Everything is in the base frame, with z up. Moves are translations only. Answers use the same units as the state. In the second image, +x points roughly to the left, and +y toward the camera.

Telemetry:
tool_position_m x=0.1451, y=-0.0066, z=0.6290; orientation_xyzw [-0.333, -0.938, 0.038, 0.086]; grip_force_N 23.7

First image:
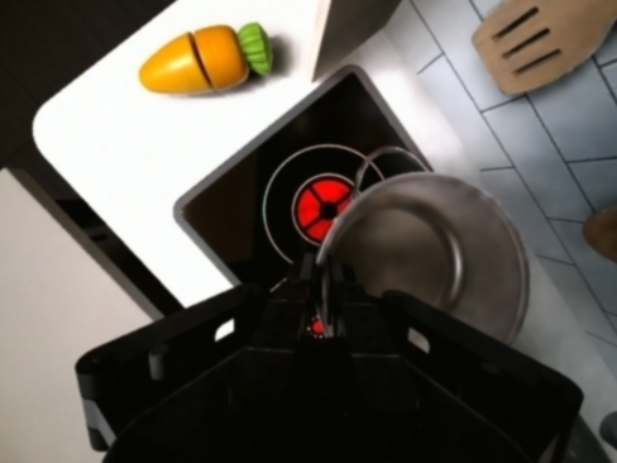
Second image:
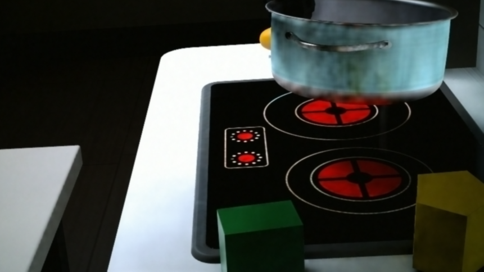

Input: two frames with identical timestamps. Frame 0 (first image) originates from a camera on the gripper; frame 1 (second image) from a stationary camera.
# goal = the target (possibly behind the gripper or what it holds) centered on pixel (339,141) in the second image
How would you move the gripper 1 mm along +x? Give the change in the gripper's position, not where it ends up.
x=0.0010, y=0.0000, z=0.0000
